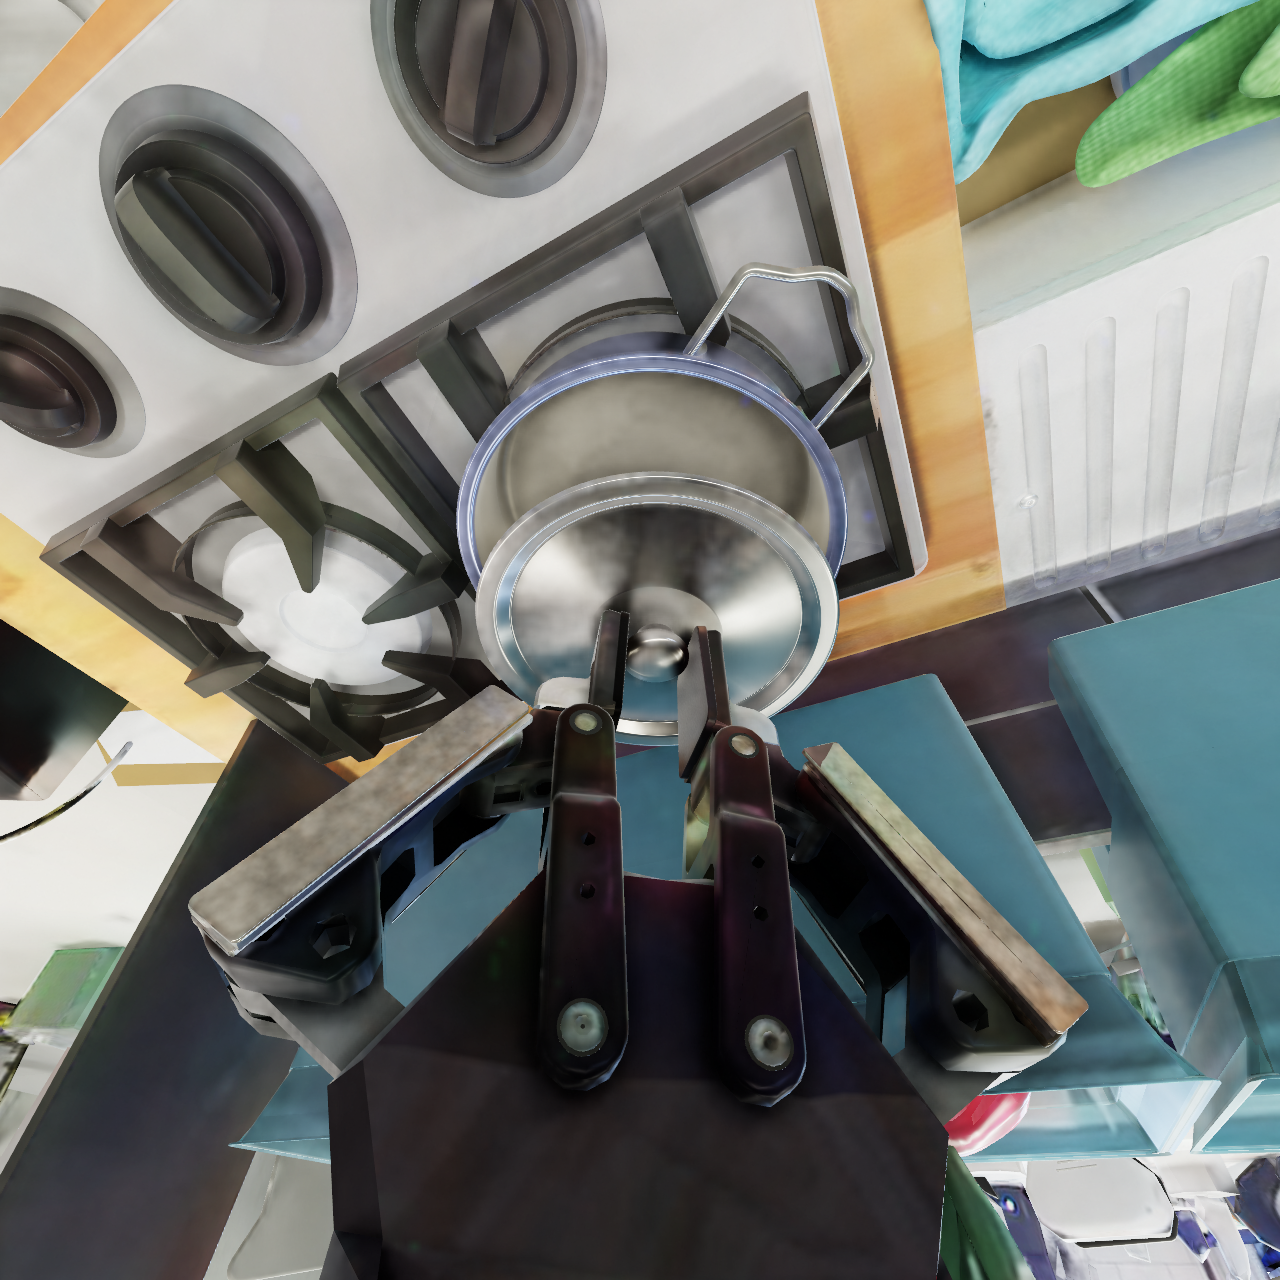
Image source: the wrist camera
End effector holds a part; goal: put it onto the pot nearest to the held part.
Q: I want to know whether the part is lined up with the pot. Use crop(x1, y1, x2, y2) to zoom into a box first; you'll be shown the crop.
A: crop(290, 180, 1030, 920)
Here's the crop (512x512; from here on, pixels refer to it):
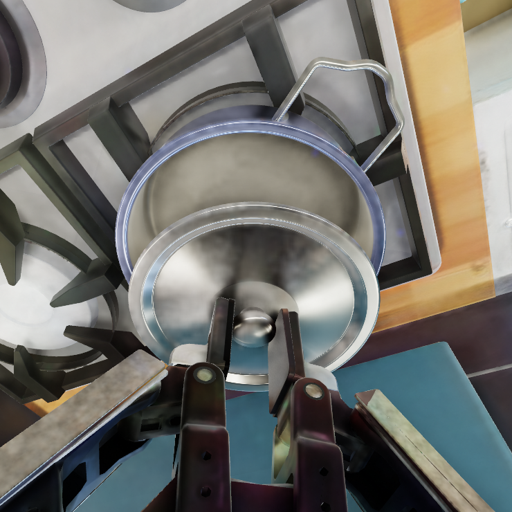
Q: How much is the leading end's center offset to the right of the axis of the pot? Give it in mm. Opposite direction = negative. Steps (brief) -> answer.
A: Leading end at (253, 309), pot at (249, 260)
Gap along the axis ≈ 0.8 mm
Pushed straight on, it lands at (253, 308)
Its miss has a component of 5.1 px to the right
Scale that way ≈ 2.57 px/mm
Offset = 5.1 / 2.57 = 2.0 mm
Answer: 2.0
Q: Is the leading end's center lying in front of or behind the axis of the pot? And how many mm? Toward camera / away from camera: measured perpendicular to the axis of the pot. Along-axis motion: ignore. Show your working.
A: Leading end at (253, 309), pot at (249, 260)
Gap along the axis ≈ 0.8 mm
Pushed straight on, it lands at (253, 308)
Its miss has a component of 47.9 px away from the viewer
Scale that way ≈ 2.01 px/mm
Offset = 47.9 / 2.01 = 23.8 mm
Answer: behind, 23.8 mm
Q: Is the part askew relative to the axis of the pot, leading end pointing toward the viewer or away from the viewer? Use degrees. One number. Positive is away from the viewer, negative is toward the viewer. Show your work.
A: Leading end at (253, 309)
10 mm back along its center line: (252, 327)
If it were straight, that would be at (252, 327)
The difference has a component of 0.1 px away from the viewer
At about 1.83 px/mm, that's 0.1 / 1.83 = 0.1 mm
Its rear end leans asin(0.1 / 10) = 1° that way, so its leading end points toward the viewer
Answer: -1
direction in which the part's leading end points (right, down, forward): [0.03, -0.69, 0.73]
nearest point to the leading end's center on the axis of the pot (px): (249, 261)
